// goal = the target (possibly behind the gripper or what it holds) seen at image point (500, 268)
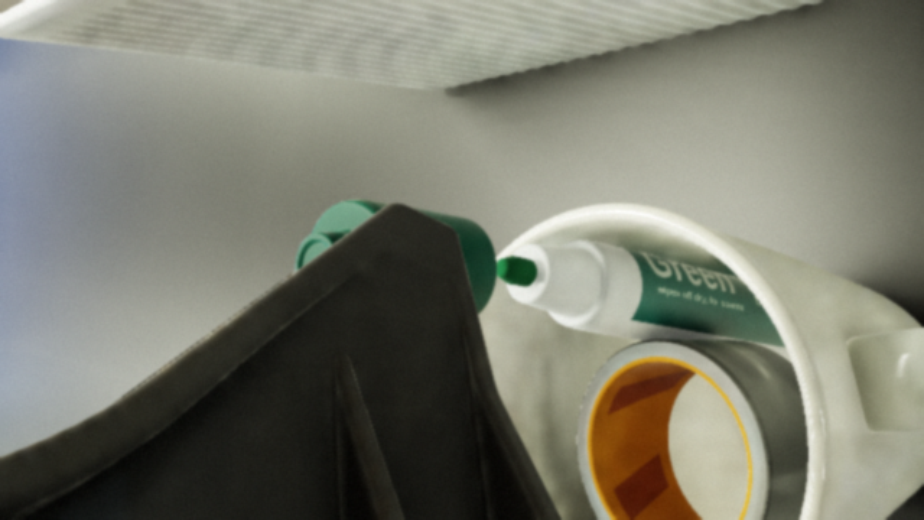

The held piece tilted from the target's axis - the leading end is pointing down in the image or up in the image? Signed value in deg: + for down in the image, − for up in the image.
-1
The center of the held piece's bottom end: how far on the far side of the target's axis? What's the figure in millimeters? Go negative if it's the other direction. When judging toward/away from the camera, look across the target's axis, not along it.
-6
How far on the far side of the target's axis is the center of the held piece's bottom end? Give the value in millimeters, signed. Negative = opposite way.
-6
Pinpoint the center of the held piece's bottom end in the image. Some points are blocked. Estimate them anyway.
[458, 270]
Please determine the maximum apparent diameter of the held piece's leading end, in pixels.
107 px
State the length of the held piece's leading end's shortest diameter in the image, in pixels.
79 px
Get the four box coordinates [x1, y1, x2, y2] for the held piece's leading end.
[420, 217, 499, 323]
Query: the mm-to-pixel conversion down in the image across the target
5.6
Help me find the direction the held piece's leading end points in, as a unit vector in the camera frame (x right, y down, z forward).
[0.66, 0.04, 0.75]
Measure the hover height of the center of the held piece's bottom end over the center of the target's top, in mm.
18 mm
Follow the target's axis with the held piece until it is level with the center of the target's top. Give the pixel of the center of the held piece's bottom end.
[527, 274]
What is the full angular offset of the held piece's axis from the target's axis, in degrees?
1°
